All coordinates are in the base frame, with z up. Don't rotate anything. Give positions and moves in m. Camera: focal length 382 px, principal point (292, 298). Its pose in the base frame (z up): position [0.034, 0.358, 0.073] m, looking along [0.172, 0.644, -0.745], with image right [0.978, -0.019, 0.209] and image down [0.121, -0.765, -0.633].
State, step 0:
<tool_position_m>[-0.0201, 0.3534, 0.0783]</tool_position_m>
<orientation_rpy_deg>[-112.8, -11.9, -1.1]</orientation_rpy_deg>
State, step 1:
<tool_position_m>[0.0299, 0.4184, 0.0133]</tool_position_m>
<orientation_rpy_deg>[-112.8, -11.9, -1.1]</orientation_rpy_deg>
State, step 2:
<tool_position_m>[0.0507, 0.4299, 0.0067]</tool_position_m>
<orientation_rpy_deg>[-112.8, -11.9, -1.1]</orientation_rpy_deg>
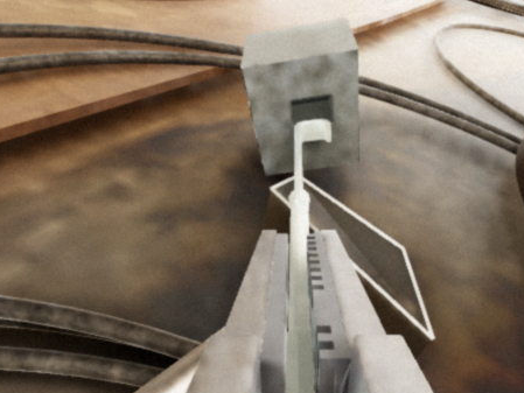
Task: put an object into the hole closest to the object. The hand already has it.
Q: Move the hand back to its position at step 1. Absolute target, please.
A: [0.0299, 0.4184, 0.0133]
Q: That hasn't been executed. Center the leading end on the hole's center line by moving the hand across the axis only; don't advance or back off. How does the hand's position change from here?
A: [-0.0018, 0.0000, 0.0063]
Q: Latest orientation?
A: [-112.8, -11.9, -1.1]
